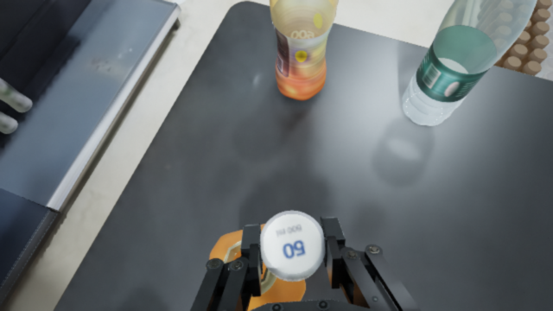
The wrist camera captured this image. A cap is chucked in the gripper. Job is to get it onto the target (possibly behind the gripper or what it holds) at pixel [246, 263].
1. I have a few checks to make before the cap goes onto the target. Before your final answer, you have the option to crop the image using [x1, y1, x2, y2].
[190, 51, 450, 311]
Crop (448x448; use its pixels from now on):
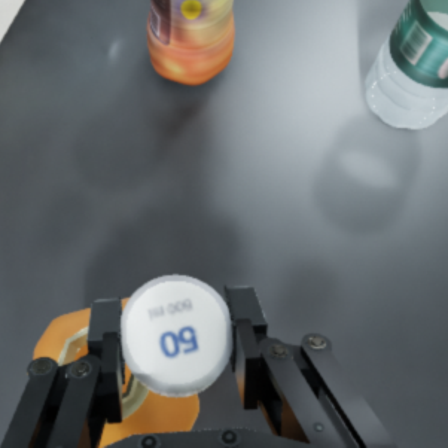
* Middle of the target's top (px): (97, 366)
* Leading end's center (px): (175, 341)
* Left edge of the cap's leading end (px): (122, 341)
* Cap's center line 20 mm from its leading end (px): (176, 331)
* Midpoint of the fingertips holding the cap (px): (173, 309)
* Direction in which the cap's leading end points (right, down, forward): [0.04, 0.39, 0.92]
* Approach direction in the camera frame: [0.04, 0.39, 0.92]
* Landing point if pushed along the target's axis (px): (175, 345)
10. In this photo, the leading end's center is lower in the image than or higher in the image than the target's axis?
Higher
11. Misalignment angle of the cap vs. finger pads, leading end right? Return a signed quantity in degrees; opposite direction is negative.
0
